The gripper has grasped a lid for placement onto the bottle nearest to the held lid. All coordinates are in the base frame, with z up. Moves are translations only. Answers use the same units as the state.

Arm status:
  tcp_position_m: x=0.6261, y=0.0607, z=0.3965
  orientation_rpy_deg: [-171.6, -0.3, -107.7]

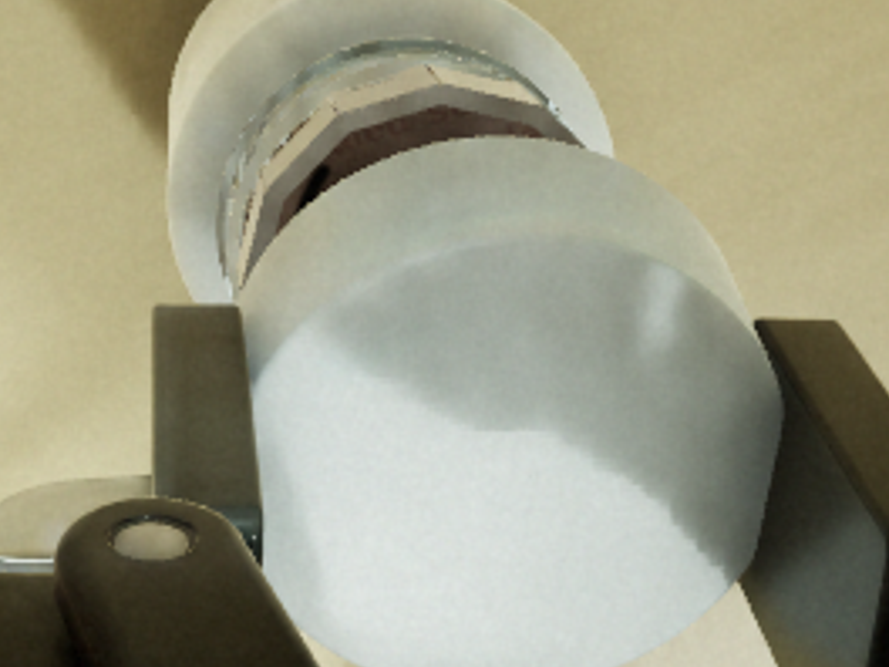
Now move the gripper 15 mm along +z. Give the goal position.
x=0.6261, y=0.0607, z=0.4115

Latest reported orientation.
[-171.6, -0.3, -107.7]
